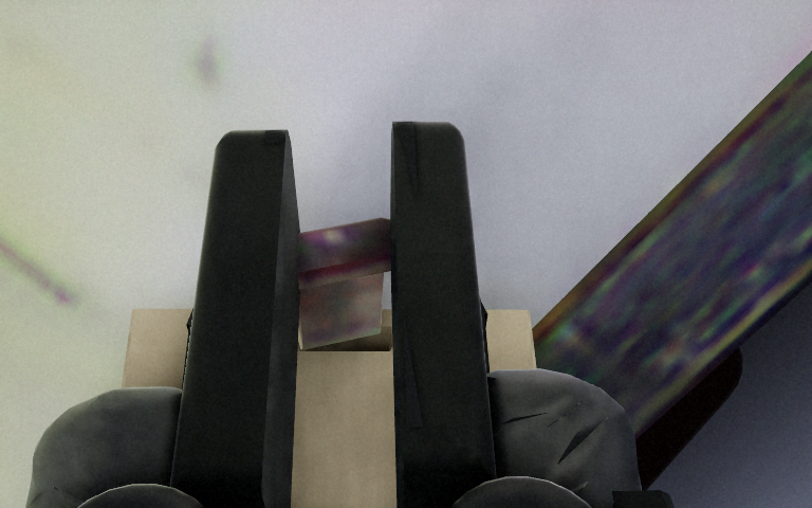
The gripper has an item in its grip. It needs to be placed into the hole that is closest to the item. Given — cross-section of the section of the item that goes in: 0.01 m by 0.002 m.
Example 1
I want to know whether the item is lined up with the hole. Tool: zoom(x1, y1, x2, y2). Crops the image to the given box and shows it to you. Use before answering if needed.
zoom(250, 190, 450, 390)
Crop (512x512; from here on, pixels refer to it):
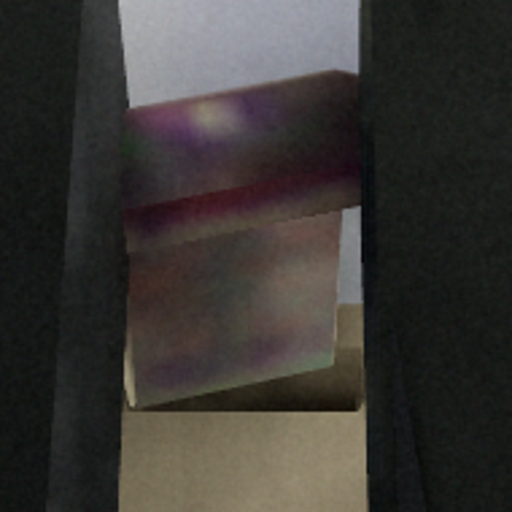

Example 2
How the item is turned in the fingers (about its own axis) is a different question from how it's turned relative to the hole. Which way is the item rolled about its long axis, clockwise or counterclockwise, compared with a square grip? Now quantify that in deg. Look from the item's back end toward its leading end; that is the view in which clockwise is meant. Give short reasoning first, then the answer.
Across its leading end, its midline runs from [127, 395] to [330, 351]
Square in the fingers, that would run from [125, 373] to [334, 373]
So it's rolled about 14° counterclockwise
=> 14 deg counterclockwise

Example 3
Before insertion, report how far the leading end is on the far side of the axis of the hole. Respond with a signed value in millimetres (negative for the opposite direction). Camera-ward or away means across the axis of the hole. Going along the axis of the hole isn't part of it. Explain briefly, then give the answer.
Leading end at [230, 373], hole at [244, 379]
Gap along the axis ≈ 1.0 mm
Pushed straight in, it lands at [229, 382]
Its miss has a component of 3.3 px toward the camera
Scale that way ≈ 18.45 px/mm
Offset = 3.3 / 18.45 = 0.2 mm
=> -0.2

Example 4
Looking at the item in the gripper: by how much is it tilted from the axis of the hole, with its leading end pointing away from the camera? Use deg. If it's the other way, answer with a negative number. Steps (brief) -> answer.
Leading end at [230, 373]
20 mm back along its center line: [227, 124]
If it were straight, that would be at [233, 140]
The difference has a component of 16.6 px away from the camera
At about 20.27 px/mm, that's 16.6 / 20.27 = 0.8 mm
Its back end leans asin(0.8 / 20) = 2° that way, so its leading end points toward the camera
=> -2

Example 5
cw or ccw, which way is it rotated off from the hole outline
ccw

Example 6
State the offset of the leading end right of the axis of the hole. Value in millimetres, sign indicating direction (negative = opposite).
-0.7

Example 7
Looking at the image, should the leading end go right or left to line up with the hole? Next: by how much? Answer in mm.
0.7 mm right

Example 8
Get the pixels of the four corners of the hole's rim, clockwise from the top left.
[125, 347], [362, 347], [364, 412], [123, 412]

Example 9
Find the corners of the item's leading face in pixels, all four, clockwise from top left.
[123, 377], [325, 334], [336, 368], [131, 413]

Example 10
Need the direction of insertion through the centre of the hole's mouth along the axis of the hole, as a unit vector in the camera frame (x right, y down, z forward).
[-0.06, 0.55, 0.83]

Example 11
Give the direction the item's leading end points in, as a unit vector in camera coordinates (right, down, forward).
[-0.05, 0.58, 0.81]
